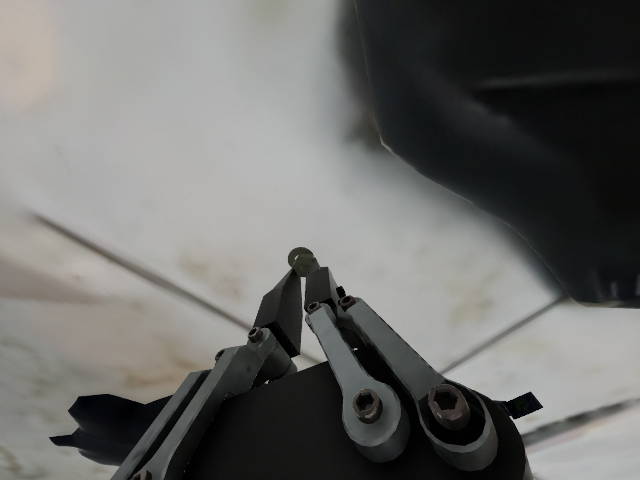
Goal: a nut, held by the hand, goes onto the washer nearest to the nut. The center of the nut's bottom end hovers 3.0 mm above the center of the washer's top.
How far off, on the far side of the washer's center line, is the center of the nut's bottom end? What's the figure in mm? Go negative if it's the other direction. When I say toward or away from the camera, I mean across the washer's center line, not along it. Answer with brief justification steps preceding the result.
Leading end at (305, 263), washer at (300, 260)
Gap along the axis ≈ 3.0 mm
Pushed straight on, it lands at (305, 260)
Its miss has a component of 0.1 px to the far side
Scale that way ≈ 1.3 px/mm
Offset = 0.1 / 1.3 = 0.1 mm
So: 0.1
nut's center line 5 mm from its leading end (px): (305, 267)
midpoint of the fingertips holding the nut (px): (306, 265)
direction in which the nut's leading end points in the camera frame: [-0.03, -0.38, 0.92]
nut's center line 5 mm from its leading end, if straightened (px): (305, 267)
